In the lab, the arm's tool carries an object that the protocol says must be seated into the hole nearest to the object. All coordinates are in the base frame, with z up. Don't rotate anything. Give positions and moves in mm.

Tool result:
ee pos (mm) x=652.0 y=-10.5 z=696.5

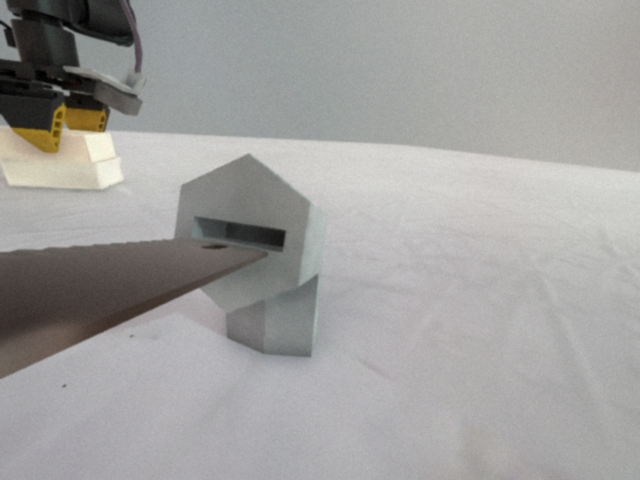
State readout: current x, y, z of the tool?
x=652.0 y=-10.5 z=696.5
